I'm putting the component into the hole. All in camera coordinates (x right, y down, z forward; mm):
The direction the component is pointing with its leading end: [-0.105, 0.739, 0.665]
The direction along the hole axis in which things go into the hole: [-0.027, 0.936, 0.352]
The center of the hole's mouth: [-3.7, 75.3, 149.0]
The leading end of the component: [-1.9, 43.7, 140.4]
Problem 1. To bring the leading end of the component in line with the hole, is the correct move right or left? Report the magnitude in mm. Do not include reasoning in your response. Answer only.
Left, 0.9 mm
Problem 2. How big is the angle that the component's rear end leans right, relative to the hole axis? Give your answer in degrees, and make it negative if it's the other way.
5
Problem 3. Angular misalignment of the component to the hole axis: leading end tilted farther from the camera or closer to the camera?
Farther
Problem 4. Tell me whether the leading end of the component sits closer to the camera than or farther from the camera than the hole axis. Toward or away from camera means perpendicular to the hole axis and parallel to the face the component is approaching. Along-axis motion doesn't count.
Farther
